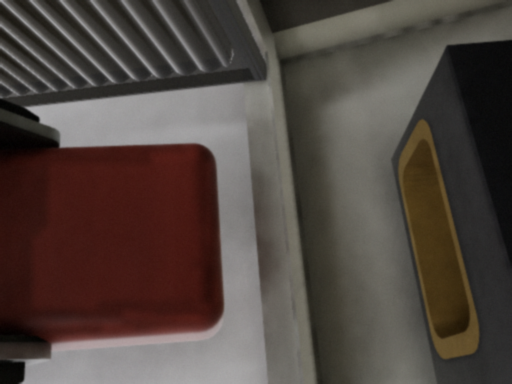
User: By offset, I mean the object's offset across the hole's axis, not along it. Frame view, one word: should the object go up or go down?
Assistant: down
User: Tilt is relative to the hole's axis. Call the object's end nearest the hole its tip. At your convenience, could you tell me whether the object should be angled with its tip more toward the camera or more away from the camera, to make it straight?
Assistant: Toward
